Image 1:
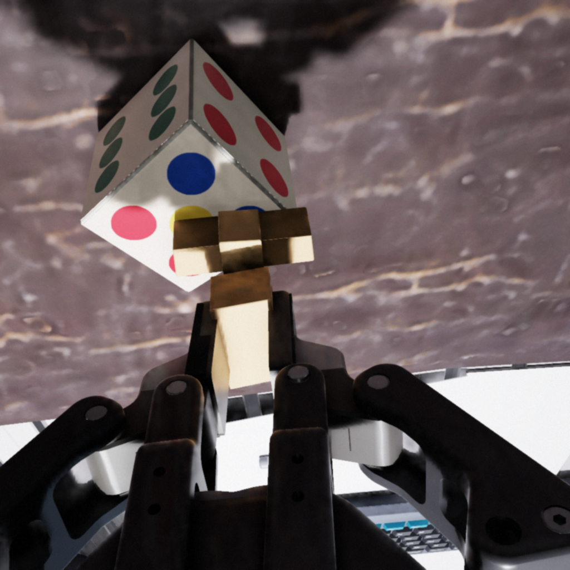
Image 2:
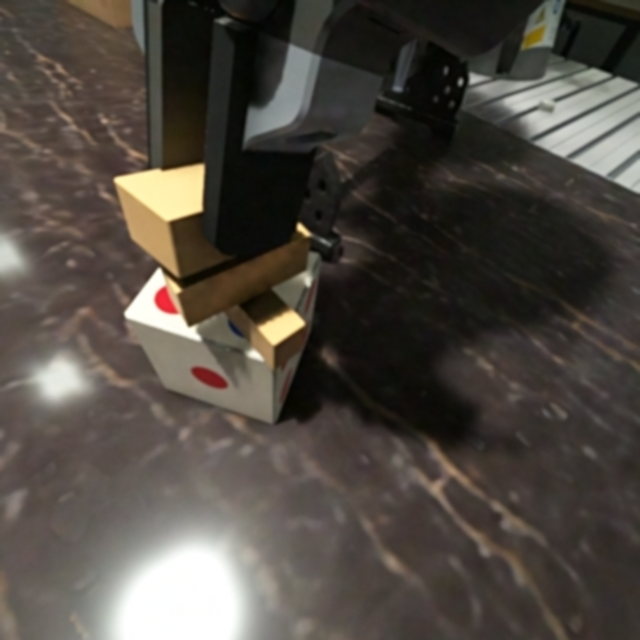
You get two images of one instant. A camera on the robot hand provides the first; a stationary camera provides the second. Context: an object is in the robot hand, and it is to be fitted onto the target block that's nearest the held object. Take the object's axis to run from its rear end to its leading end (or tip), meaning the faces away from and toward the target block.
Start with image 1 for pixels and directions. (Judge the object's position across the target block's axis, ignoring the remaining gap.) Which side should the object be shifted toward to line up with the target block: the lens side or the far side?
the lens side
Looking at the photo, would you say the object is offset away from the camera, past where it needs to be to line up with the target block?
Yes
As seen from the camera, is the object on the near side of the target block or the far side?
far
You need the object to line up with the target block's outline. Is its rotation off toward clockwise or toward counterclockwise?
It's off toward counterclockwise.
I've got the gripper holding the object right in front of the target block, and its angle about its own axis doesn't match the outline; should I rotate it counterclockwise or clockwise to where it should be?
Rotate it 4° clockwise.
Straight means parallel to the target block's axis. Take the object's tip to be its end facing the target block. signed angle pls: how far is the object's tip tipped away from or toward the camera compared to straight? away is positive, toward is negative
+5°
